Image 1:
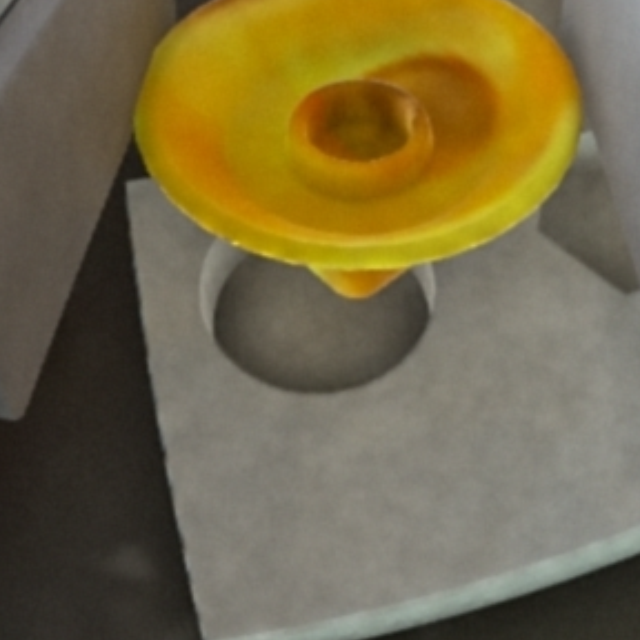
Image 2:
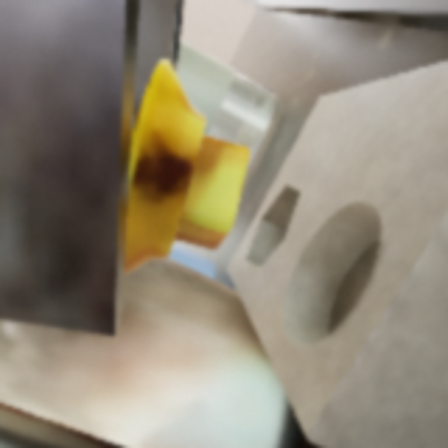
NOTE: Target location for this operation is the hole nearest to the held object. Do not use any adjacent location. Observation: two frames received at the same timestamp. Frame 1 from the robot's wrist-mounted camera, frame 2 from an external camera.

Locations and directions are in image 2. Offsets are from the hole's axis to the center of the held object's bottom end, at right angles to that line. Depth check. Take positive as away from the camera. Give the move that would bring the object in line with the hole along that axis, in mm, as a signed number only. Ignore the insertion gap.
-4.2

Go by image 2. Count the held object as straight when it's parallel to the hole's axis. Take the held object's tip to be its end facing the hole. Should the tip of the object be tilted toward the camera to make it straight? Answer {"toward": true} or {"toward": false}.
{"toward": false}

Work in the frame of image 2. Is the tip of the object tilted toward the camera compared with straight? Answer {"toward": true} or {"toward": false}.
{"toward": true}

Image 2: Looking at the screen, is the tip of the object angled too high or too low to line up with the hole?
Too high
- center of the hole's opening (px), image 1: [316, 285]
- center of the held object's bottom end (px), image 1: [359, 221]
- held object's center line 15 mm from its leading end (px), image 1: [358, 104]
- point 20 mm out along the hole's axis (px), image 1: [304, 195]
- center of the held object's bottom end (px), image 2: [232, 202]
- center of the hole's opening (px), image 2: [325, 272]
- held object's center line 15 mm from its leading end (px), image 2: [147, 178]
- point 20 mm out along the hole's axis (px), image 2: [220, 220]
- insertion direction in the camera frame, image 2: [0.89, 0.42, 0.14]
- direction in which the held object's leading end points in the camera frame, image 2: [0.96, 0.26, 0.05]
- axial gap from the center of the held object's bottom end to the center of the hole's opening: 18.6 mm
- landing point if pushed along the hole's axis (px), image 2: [326, 248]
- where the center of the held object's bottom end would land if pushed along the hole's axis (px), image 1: [363, 301]

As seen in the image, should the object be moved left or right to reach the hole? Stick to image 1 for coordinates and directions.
Left

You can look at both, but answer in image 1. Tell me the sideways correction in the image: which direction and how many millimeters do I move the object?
Left, 5.0 mm

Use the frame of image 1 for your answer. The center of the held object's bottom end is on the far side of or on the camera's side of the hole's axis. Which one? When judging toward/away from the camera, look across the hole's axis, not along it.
camera's side
